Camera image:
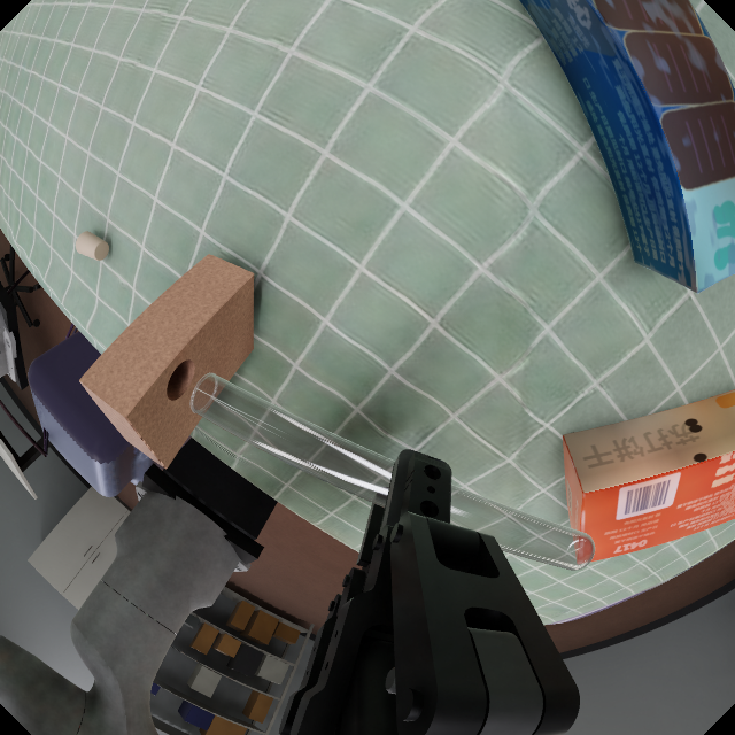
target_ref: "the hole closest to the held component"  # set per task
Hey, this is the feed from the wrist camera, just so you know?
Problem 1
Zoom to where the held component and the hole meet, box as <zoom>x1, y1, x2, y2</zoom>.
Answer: <zoom>160, 310, 370, 520</zoom>
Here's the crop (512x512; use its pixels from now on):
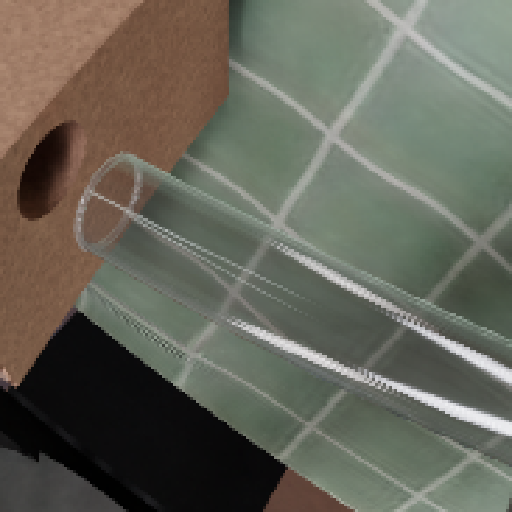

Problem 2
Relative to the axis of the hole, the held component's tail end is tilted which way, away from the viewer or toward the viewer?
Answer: toward

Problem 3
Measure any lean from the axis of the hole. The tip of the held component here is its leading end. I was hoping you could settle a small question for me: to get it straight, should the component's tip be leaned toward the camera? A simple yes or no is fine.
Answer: Yes
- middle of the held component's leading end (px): [106, 200]
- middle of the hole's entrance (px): [52, 171]
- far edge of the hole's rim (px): [72, 183]
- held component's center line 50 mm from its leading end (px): [344, 326]
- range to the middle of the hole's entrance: 16.2 cm
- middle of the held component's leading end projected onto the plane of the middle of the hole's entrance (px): [56, 170]
